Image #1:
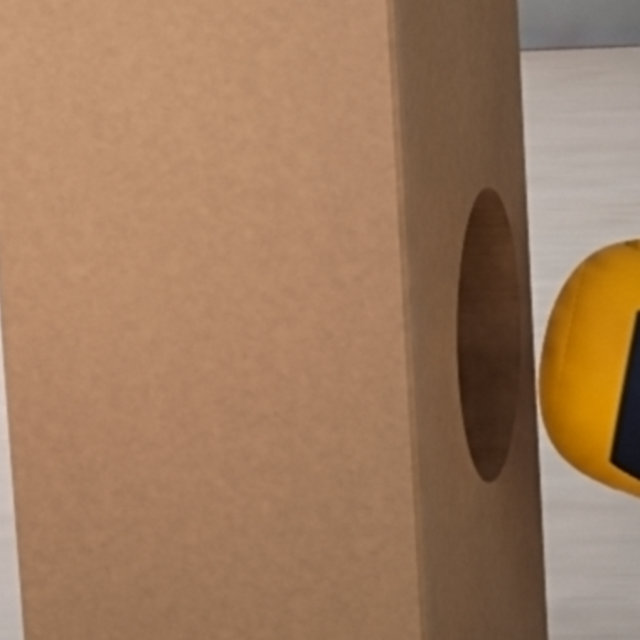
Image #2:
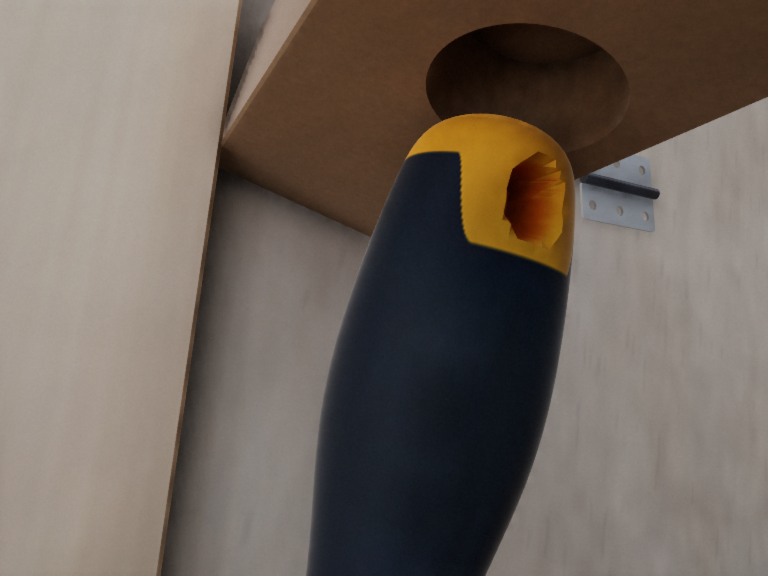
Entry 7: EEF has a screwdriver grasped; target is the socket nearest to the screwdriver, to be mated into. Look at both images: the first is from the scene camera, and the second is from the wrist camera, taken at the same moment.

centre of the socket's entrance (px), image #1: (489,334)
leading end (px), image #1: (543,345)
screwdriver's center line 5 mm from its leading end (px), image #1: (587,354)
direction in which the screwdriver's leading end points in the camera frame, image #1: [-0.96, -0.18, 0.21]
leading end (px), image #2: (500,126)
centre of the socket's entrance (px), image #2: (522,98)
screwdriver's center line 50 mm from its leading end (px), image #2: (426,426)
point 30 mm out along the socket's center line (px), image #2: (487,260)
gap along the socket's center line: 6.7 mm
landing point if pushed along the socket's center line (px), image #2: (508,93)
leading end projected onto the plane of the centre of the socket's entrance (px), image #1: (485,345)
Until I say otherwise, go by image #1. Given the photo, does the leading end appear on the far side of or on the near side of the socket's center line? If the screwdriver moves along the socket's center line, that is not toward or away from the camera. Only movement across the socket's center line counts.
near side
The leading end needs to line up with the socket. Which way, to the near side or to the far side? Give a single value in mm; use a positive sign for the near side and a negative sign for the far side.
-2.3
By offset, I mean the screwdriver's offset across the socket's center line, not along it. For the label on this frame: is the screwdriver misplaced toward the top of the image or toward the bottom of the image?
Bottom
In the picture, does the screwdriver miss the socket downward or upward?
It misses downward in the picture.
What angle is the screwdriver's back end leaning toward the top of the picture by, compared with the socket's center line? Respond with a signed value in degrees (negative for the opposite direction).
-10
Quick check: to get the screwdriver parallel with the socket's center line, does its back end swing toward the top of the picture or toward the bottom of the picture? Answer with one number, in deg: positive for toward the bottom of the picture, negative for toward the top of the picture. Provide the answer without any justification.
-10
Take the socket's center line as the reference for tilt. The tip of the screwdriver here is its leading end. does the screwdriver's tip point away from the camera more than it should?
no
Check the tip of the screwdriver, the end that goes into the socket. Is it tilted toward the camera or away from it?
Toward the camera
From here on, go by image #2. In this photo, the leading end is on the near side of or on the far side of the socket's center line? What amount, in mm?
near side, 0.8 mm
